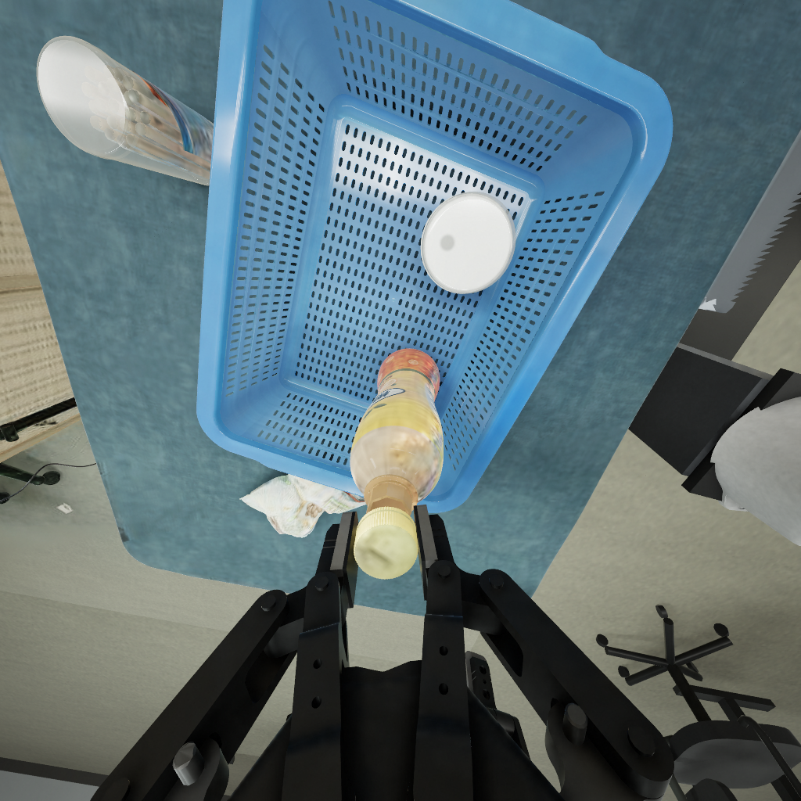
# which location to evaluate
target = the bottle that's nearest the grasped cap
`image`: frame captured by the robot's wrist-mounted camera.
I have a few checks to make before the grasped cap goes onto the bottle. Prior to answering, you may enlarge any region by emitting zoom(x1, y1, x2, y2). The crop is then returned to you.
zoom(320, 450, 450, 580)
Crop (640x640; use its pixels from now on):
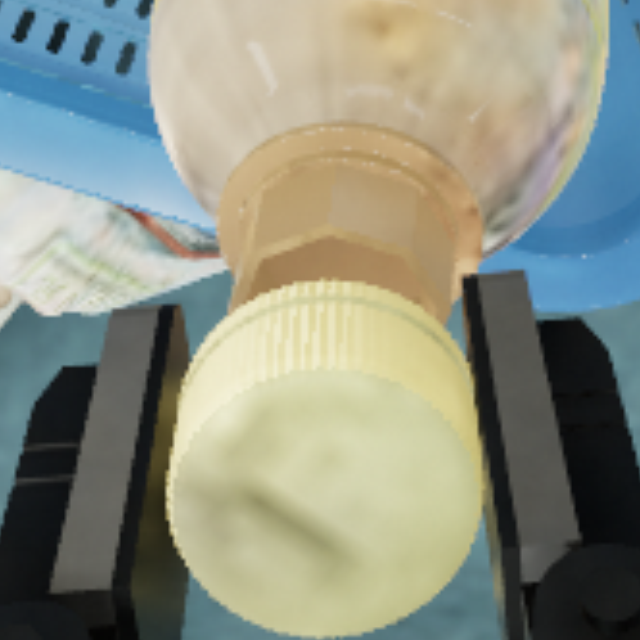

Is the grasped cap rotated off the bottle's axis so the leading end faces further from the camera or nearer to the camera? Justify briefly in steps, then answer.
If it were straight, the grasped cap would be seen about 49° from end-on
It's seen about 35° from end-on
Its rear end leans 49 - 35 = 14° nearer to the camera, so its leading end points further from the camera
Answer: Further

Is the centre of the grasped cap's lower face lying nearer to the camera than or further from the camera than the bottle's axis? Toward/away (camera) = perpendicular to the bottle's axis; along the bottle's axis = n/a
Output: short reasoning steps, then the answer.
Leading end at [328, 415], bottle at [337, 312]
Gap along the axis ≈ 15.5 mm
Pushed straight on, it lands at [343, 301]
Its miss has a component of 12.5 px nearer to the camera
Scale that way ≈ 6.74 px/mm
Offset = 12.5 / 6.74 = 1.9 mm
Answer: Nearer
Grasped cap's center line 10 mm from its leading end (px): [328, 479]
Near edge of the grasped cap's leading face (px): [343, 278]
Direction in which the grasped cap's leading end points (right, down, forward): [-0.04, -0.20, 0.98]
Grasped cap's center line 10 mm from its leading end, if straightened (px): [318, 499]
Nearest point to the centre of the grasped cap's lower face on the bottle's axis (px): [322, 427]
